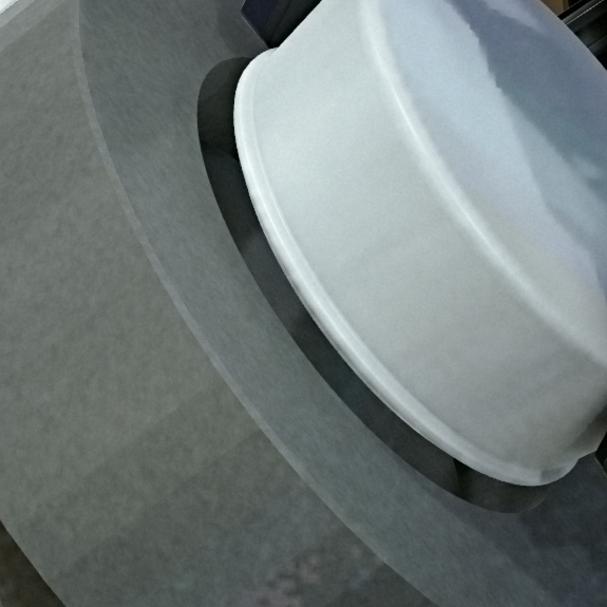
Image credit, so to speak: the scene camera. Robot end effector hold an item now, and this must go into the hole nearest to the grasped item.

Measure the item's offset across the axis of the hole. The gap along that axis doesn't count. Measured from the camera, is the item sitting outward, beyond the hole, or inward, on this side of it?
Inward

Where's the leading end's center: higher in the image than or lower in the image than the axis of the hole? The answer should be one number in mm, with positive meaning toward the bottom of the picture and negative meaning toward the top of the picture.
0.6

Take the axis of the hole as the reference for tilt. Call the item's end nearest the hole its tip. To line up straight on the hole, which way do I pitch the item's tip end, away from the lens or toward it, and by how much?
Toward the lens, 2°

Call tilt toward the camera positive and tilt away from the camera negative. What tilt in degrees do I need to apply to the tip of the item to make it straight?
+2°

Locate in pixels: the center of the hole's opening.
x=380, y=281

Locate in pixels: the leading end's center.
x=397, y=274

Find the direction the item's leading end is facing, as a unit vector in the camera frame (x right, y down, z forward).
[-0.72, 0.55, 0.43]

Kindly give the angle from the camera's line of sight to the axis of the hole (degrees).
69 deg

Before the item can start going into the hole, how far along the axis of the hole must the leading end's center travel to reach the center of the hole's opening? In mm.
5.0 mm

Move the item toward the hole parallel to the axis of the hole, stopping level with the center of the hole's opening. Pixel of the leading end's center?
x=369, y=294
